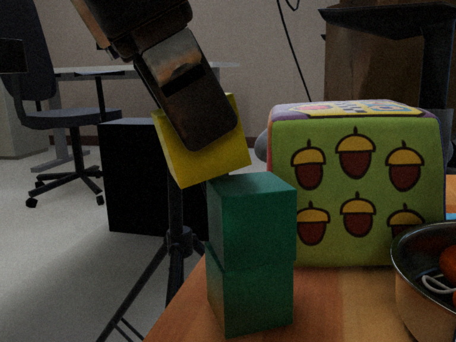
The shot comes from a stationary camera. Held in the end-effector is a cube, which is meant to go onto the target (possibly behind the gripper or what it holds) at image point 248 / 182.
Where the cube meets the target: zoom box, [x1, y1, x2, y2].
[70, 20, 340, 290]
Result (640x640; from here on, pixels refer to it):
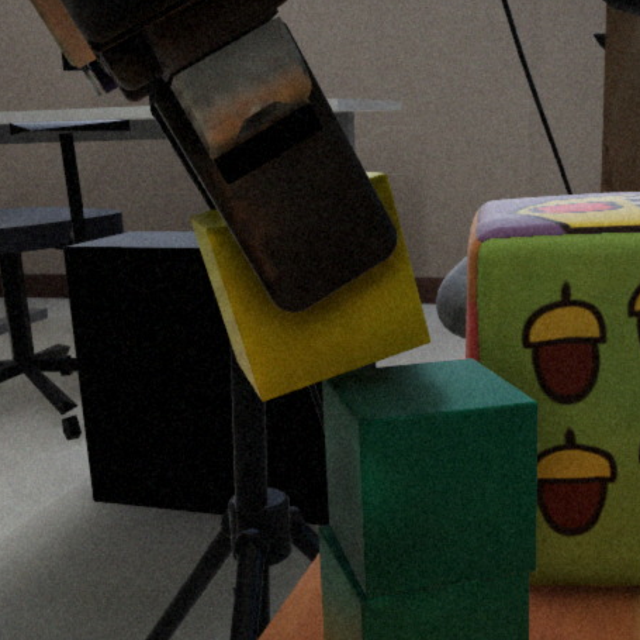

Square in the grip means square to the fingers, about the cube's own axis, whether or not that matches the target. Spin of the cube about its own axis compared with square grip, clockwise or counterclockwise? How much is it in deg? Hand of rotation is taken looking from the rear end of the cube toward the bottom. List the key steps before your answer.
Across its bottom, its midline runs from x=248, y=380 to x=405, y=326
Square in the fingers, that would run from x=248, y=380 to x=405, y=327
So it's rolled about 2° counterclockwise
So: Counterclockwise, 2°

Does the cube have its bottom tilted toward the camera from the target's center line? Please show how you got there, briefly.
If it were straight, the cube would be seen about 76° from end-on
It's seen about 74° from end-on
Its rear end leans 76 - 74 = 2° toward the camera, so its bottom points away from the camera
So: No

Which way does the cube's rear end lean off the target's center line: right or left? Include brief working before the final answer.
Bottom at x=328, y=353
10 mm back along its center line: x=312, y=299
If it were straight, that would be at x=325, y=297
The difference has a component of 13.2 px left
At about 5.76 px/mm, that's 13.2 / 5.76 = 2.3 mm
Its rear end leans asin(2.3 / 10) = 13° that way, so its bottom points right
So: Left

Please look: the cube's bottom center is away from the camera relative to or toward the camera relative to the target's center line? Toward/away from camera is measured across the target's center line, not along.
Away

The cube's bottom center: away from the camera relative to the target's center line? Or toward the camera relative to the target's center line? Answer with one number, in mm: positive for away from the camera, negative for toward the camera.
9.3

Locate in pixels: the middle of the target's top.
x=422, y=385

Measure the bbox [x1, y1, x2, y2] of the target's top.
[320, 356, 540, 422]

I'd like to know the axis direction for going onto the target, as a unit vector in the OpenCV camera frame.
[0.03, 0.97, 0.25]

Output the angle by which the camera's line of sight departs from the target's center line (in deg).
73°

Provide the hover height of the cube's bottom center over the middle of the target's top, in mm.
3.8 mm

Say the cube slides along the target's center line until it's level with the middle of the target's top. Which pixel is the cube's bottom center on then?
x=329, y=374
